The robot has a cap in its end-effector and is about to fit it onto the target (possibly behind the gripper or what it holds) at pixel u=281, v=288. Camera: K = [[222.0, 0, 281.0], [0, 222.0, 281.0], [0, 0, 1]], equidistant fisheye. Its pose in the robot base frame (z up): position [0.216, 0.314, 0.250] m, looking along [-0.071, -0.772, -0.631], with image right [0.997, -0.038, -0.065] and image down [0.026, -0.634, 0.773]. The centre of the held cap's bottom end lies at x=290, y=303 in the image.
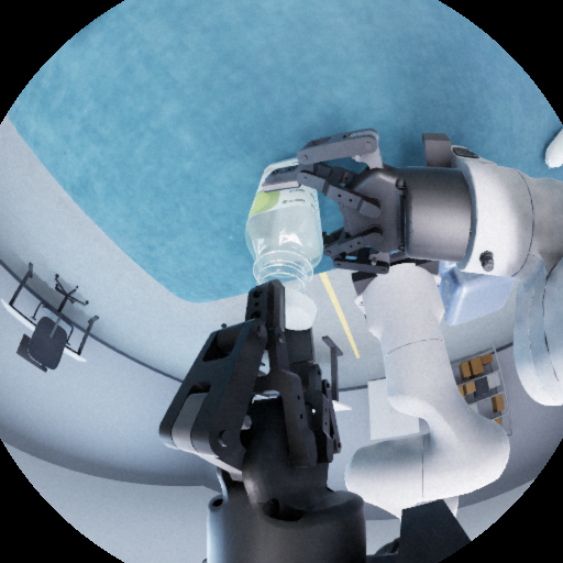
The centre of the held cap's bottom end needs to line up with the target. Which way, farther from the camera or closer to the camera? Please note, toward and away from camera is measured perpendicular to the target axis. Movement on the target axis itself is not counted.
Closer
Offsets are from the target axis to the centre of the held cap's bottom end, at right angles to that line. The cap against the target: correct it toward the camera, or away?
toward the camera
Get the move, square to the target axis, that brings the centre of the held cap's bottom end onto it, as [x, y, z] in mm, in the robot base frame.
[-6.1, 10.2, 0.0]
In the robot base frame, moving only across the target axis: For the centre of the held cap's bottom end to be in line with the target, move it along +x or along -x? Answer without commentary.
-x
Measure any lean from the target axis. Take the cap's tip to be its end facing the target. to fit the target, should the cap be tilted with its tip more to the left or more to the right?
left
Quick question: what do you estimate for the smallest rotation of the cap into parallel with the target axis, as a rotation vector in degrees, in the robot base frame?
[-4, 15, 0]
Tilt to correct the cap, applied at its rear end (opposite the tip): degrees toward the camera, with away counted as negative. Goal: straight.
5°
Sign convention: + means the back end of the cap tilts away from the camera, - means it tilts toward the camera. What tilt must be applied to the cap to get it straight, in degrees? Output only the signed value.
-5
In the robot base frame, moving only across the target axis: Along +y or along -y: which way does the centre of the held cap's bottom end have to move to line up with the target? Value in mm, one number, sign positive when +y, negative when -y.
10
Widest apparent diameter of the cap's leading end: 55 px
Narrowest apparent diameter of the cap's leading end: 26 px
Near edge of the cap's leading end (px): x=291, y=288
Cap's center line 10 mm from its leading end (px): x=285, y=315
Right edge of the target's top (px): x=305, y=289
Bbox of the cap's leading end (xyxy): [264, 286, 317, 317]
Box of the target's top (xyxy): [258, 272, 305, 301]
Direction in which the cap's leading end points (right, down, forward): [0.32, -0.78, 0.54]
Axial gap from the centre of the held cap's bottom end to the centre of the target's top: 6 mm
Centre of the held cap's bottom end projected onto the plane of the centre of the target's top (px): x=290, y=297
